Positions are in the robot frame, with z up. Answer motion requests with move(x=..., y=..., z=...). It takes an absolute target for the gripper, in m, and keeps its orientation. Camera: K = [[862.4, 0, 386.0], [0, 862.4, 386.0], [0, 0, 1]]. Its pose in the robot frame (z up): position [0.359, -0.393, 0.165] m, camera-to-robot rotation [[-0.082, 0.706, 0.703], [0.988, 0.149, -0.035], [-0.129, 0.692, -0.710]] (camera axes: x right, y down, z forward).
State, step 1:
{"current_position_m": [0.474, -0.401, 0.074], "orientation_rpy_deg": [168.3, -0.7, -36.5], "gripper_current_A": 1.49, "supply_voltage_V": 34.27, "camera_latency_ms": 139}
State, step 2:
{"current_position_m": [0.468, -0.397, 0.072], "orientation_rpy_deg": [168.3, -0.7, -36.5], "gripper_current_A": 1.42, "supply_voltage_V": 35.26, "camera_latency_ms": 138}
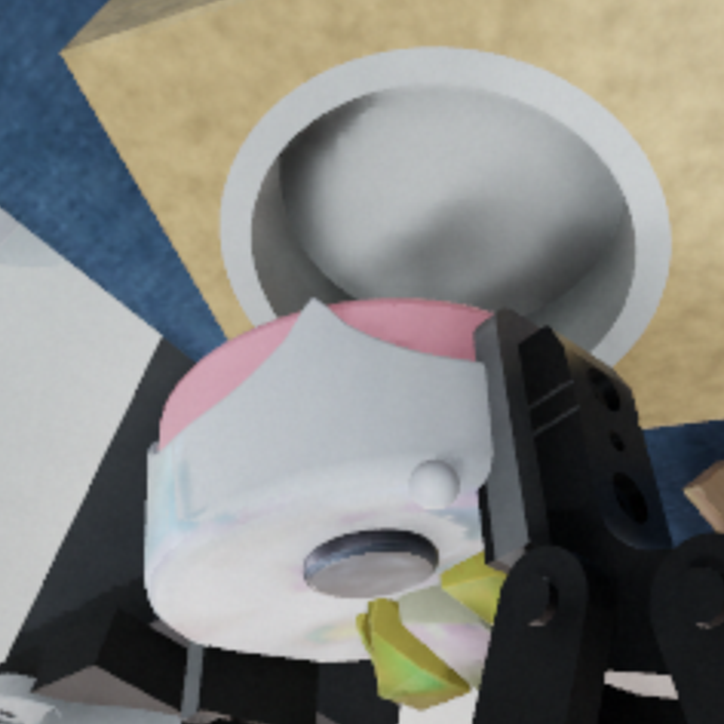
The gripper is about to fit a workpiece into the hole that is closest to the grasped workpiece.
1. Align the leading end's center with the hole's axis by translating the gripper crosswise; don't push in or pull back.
move(x=0.459, y=-0.389, z=0.072)

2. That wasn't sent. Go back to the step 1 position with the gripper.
move(x=0.474, y=-0.401, z=0.074)

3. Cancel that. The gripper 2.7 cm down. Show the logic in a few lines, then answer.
Now at [0.468, -0.397, 0.072]
Move by [0.000, 0.000, -0.027]
x: 0.468 + 0.000 = 0.468
y: -0.397 + 0.000 = -0.397
z: 0.072 - 0.027 = 0.045
Answer: move(x=0.468, y=-0.397, z=0.045)
